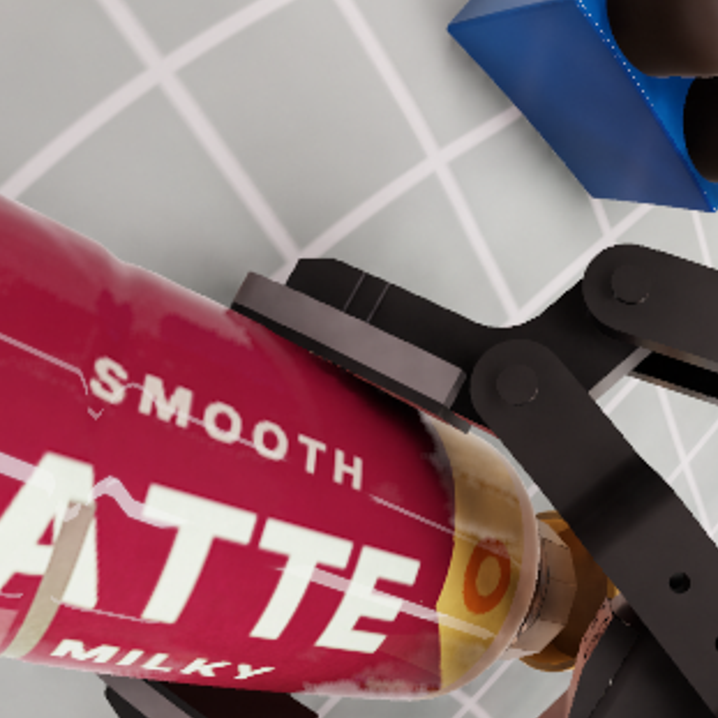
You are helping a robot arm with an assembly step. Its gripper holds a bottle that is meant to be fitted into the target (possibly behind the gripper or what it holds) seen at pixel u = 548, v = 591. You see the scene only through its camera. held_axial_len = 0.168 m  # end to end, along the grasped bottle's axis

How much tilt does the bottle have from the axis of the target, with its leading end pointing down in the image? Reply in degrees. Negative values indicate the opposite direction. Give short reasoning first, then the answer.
Leading end at (512, 587)
50 mm back along its center line: (369, 547)
If it were straight, that would be at (336, 584)
The difference has a component of 36.3 px up in the image
At about 5.25 px/mm, that's 36.3 / 5.25 = 6.9 mm
Its back end leans asin(6.9 / 50) = 8° that way, so its leading end points down in the image
Answer: 8
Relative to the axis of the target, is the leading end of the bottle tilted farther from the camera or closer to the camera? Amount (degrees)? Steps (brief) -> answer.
Leading end at (512, 587)
50 mm back along its center line: (369, 547)
If it were straight, that would be at (336, 584)
The difference has a component of 26.1 px closer to the camera
At about 2.86 px/mm, that's 26.1 / 2.86 = 9.1 mm
Its back end leans asin(9.1 / 50) = 10° that way, so its leading end points farther from the camera
Answer: 10 deg farther
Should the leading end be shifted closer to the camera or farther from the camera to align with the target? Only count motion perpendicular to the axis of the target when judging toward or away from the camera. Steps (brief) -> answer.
Leading end at (512, 587), target at (548, 591)
Gap along the axis ≈ 10.0 mm
Pushed straight in, it lands at (539, 588)
Its miss has a component of 9.1 px farther from the camera
Scale that way ≈ 3.0 px/mm
Offset = 9.1 / 3.0 = 3.0 mm
Answer: closer
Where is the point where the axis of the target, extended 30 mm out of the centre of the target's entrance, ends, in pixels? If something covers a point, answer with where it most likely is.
(460, 590)
